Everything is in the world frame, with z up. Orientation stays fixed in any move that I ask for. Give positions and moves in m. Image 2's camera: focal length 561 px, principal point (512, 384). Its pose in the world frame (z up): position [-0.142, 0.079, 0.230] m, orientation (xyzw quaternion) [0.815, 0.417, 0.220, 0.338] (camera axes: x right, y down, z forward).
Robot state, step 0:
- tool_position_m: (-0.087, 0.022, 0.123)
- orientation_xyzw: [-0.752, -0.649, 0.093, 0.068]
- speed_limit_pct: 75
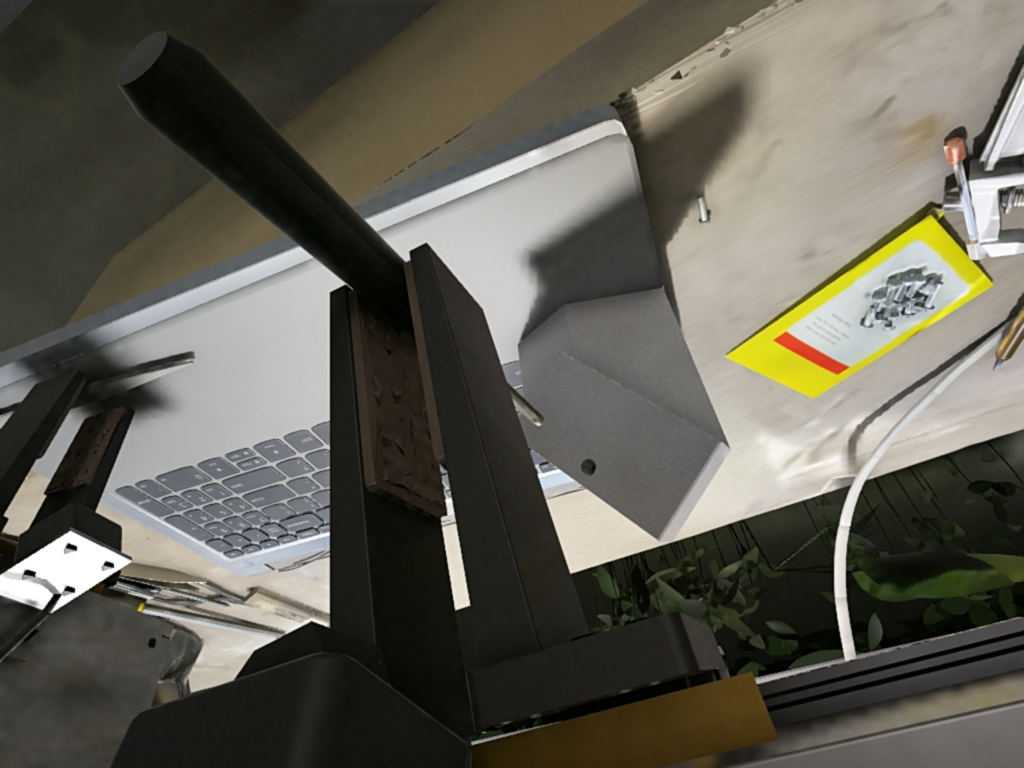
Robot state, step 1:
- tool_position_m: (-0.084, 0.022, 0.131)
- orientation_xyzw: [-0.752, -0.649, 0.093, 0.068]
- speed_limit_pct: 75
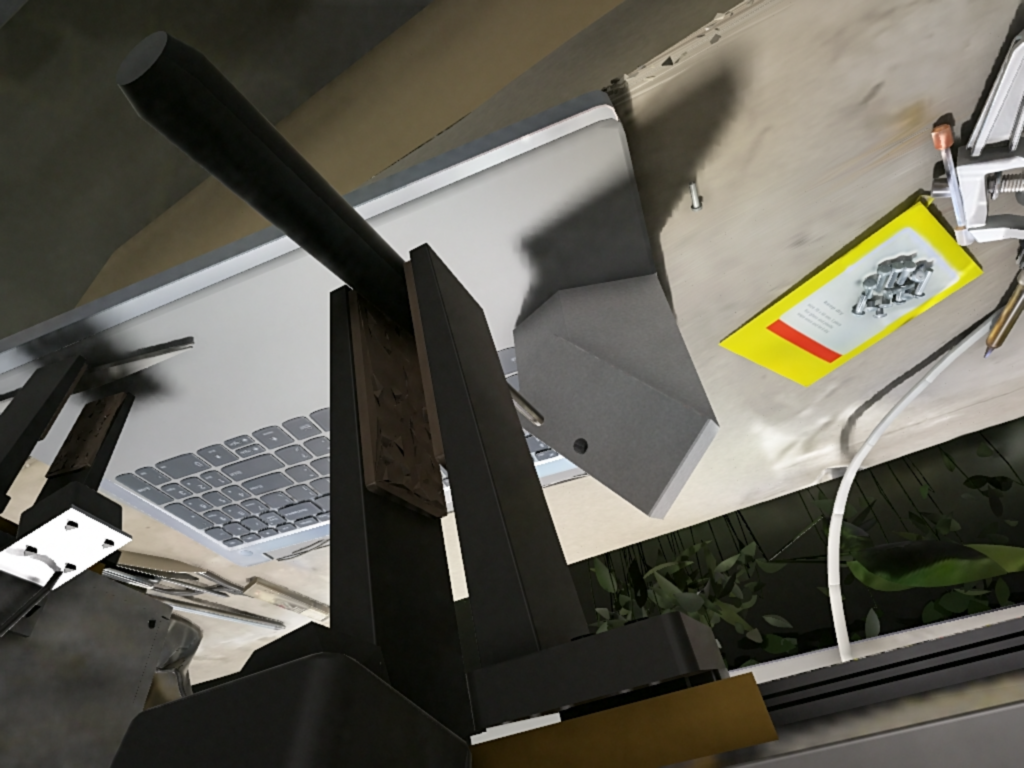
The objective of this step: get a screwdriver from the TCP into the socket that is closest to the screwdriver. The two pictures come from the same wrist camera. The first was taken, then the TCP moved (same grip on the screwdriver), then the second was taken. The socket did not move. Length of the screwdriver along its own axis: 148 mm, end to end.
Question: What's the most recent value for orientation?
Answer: [-0.752, -0.649, 0.093, 0.068]
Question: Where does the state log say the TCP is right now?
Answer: (-0.084, 0.022, 0.131)
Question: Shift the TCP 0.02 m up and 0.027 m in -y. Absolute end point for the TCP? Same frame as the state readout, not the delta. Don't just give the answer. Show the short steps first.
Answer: Now at (-0.084, 0.022, 0.131)
Move by (0.000, -0.027, 0.020)
x: -0.084 + 0.000 = -0.084
y: 0.022 - 0.027 = -0.005
z: 0.131 + 0.020 = 0.151
Answer: (-0.084, -0.005, 0.151)
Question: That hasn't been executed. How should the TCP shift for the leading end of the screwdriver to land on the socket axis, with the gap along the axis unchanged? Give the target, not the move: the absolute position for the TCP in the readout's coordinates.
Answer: (-0.082, 0.025, 0.137)
